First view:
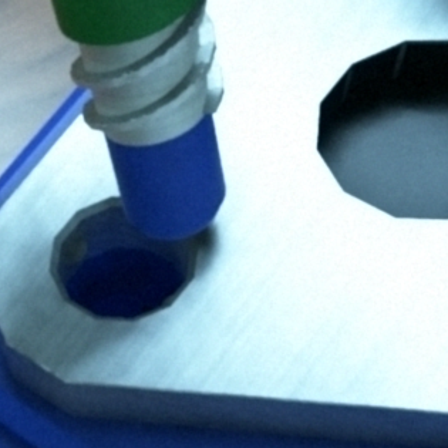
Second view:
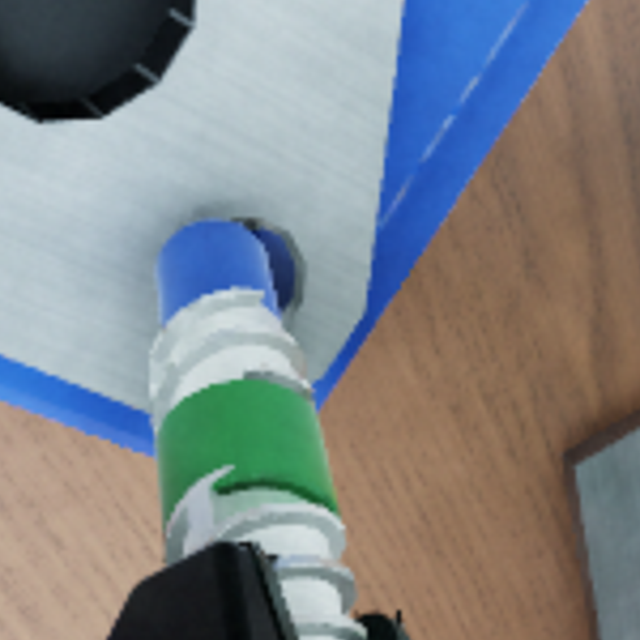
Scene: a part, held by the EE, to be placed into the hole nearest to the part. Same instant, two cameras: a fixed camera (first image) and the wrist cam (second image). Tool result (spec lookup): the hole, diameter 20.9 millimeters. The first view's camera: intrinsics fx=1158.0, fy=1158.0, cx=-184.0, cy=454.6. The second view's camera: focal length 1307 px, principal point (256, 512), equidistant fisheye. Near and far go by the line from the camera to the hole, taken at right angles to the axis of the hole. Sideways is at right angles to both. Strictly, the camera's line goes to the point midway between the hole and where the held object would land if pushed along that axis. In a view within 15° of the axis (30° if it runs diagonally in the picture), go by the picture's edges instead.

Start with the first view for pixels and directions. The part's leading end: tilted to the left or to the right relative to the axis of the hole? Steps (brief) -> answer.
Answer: Leading end at (177, 212)
30 mm back along its center line: (142, 55)
If it were straight, that would be at (183, 95)
The difference has a component of 41.2 px to the left
At about 7.48 px/mm, that's 41.2 / 7.48 = 5.5 mm
Its tail end leans asin(5.5 / 30) = 11° that way, so its leading end points to the right
Answer: right
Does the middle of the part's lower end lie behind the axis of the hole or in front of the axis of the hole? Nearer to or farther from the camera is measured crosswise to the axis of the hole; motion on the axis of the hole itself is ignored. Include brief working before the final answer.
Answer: The first view: leading end at (177, 212), hole at (122, 257)
The second view: leading end at (209, 255), hole at (234, 290)
Let g be the gap along the axis, d the offset away from the first view's camera, and s the offset to the right in the first view
s ≈ 8.5 mm
In the first view it looks 6.4 mm out along the axis: 0.5 g + 0.87 d - 0.04 s = 6.4
In the second view it looks -6.1 mm out along the axis: 0.55 g - 0.51 d - 0.66 s = -6.1
Solving: g = 4.1 mm, d = 5.4 mm
Answer: behind
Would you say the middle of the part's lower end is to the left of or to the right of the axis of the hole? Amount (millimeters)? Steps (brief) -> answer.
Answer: Leading end at (177, 212), hole at (122, 257)
Gap along the axis ≈ 4.1 mm
Pushed straight in, it lands at (177, 226)
Its miss has a component of 54.2 px to the right
Scale that way ≈ 6.35 px/mm
Offset = 54.2 / 6.35 = 8.5 mm
Answer: 8.5 mm right
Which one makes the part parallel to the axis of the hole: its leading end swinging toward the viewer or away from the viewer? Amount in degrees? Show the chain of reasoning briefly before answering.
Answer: If it were straight, the part would be seen about 32° from end-on
It's seen about 49° from end-on
Its tail end leans 49 - 32 = 17° away from the viewer, so its leading end points toward the viewer
Answer: 17° away
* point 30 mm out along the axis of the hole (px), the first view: (119, 150)
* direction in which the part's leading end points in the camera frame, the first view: [0.39, 0.60, 0.70]
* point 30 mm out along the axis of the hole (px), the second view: (323, 382)
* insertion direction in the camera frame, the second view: [-0.40, -0.53, 0.75]
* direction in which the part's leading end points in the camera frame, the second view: [-0.11, -0.72, 0.69]
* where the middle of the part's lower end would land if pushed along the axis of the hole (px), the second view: (199, 245)
